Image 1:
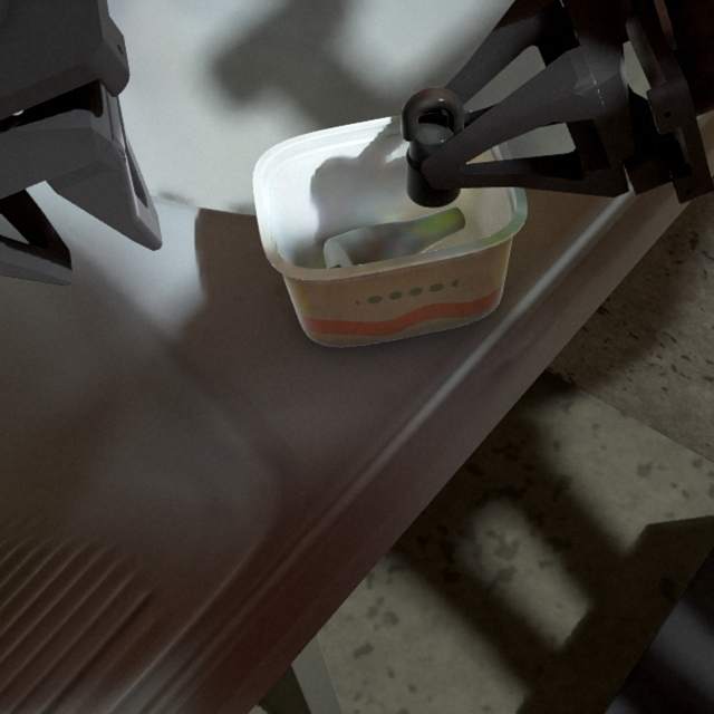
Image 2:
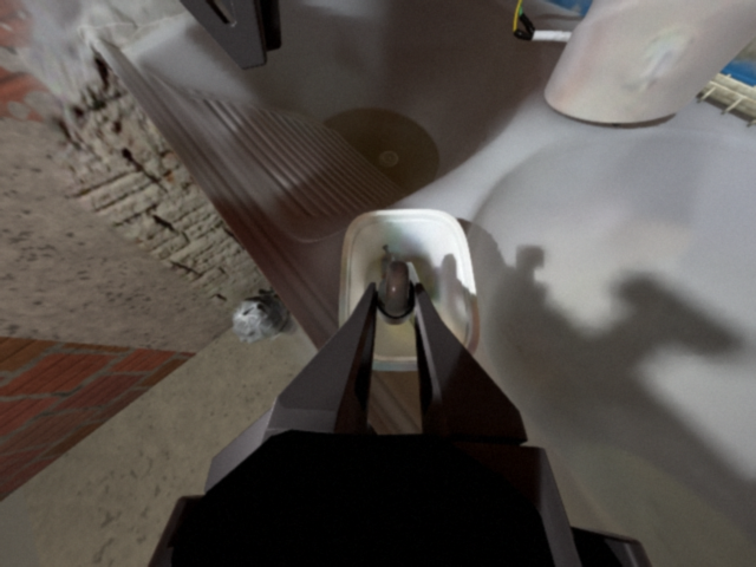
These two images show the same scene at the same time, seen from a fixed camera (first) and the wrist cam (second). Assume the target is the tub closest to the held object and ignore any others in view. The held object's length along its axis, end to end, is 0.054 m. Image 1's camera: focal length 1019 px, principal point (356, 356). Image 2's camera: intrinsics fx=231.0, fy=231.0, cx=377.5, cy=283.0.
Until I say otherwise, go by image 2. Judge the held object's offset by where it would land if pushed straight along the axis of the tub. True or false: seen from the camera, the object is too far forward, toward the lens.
True
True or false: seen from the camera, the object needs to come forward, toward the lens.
False
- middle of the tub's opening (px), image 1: (386, 188)
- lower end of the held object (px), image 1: (433, 189)
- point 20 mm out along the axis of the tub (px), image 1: (382, 154)
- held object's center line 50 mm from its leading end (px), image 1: (432, 98)
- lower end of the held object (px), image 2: (394, 307)
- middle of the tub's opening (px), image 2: (406, 279)
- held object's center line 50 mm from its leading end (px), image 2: (397, 279)
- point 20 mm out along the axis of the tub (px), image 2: (409, 267)
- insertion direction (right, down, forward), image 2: [0.04, 0.35, 0.94]
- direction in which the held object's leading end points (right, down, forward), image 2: [0.04, 0.33, 0.94]
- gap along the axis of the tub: 2.3 mm
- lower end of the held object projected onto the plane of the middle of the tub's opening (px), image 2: (394, 307)
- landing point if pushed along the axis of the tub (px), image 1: (433, 193)
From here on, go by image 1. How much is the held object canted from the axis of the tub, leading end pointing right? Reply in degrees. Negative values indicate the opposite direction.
-1
